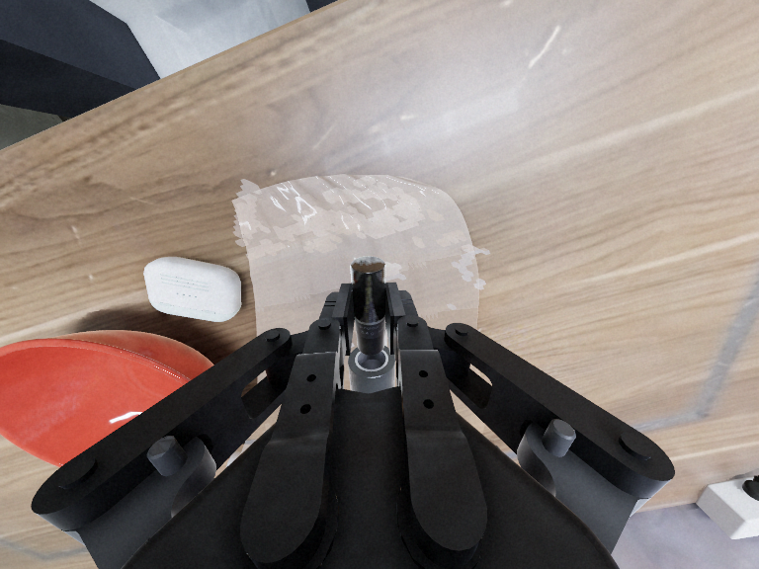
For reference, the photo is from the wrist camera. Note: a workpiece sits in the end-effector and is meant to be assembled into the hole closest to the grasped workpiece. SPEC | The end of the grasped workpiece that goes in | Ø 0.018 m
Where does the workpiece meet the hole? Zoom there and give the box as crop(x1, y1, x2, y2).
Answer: crop(270, 240, 470, 440)
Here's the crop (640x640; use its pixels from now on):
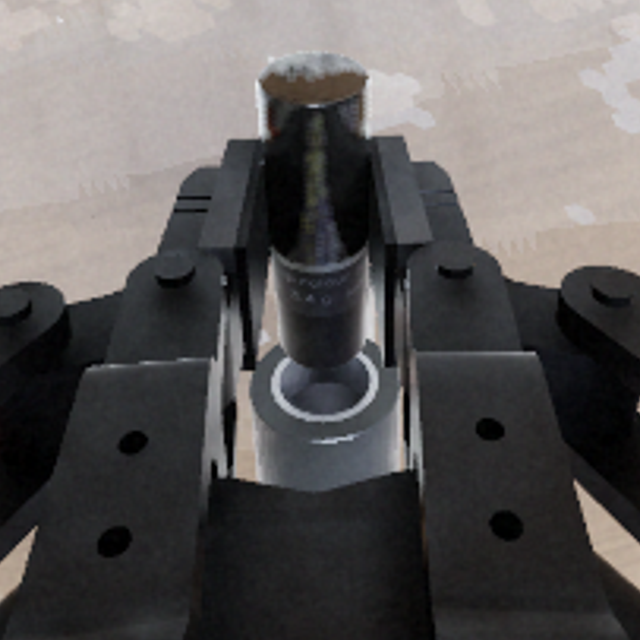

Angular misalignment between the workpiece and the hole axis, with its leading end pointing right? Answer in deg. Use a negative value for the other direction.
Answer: 0

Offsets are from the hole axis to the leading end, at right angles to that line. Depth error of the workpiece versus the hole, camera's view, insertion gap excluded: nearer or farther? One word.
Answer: nearer

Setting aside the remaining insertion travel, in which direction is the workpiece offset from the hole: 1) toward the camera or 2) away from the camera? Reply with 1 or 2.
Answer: 1

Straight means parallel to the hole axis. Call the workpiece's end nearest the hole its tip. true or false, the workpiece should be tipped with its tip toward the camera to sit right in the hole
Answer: true

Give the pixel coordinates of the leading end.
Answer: [323, 337]

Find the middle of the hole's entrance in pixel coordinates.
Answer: [325, 380]

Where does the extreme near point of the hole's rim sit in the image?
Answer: [326, 415]

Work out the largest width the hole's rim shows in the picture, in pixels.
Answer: 91

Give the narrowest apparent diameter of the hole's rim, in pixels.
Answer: 67

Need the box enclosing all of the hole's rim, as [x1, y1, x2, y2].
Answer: [279, 348, 370, 415]

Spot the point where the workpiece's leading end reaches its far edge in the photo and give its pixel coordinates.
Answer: [321, 304]

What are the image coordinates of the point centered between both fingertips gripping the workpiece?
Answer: [318, 202]

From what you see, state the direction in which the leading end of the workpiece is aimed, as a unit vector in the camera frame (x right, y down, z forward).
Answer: [0.00, 0.82, 0.57]

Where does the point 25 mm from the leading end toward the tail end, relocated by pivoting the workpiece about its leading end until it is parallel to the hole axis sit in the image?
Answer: [319, 234]

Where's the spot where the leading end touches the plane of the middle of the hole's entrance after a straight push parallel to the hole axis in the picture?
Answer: [325, 394]

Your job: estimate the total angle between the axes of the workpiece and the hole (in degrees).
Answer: 9
